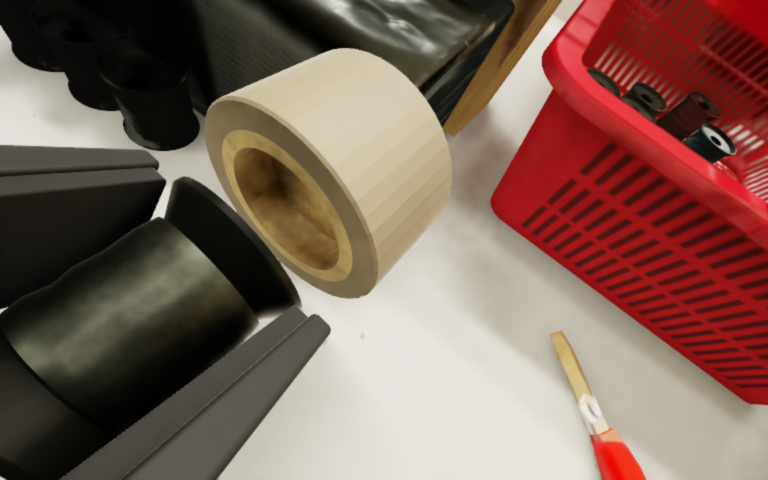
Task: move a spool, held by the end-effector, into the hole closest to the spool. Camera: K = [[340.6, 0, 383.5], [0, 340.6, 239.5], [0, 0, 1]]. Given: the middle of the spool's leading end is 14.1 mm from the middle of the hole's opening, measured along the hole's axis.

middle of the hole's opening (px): (284, 214)
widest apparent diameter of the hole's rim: 150 px
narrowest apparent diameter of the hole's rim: 59 px
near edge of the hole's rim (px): (312, 193)
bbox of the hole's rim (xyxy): [233, 147, 338, 269]
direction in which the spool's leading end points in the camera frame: [0.61, -0.61, 0.50]
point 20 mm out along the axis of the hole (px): (204, 273)
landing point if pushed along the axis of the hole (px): (297, 208)
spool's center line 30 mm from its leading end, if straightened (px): (56, 388)
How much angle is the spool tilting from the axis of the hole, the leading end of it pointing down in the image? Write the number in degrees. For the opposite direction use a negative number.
-1
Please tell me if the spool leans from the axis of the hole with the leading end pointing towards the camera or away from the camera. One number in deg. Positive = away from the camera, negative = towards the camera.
-3
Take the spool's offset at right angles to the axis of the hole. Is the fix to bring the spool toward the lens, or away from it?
Away from the lens, 6.9 mm.
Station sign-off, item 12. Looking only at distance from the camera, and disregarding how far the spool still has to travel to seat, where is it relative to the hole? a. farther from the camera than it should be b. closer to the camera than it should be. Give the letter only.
b
